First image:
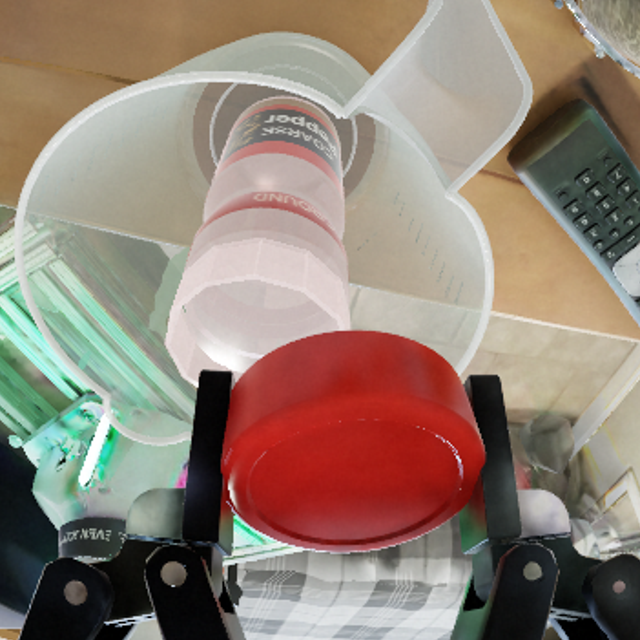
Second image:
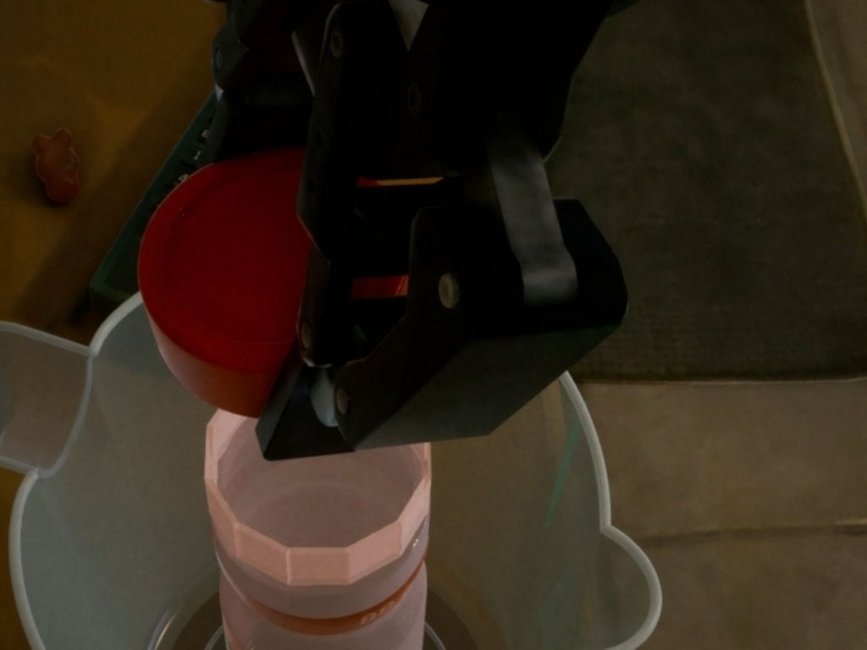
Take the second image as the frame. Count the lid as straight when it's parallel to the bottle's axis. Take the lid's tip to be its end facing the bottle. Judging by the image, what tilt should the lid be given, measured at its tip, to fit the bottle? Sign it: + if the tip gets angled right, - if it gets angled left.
-5°
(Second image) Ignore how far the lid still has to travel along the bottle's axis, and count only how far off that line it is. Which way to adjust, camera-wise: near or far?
Near.
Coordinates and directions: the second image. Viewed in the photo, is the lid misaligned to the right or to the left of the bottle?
Left
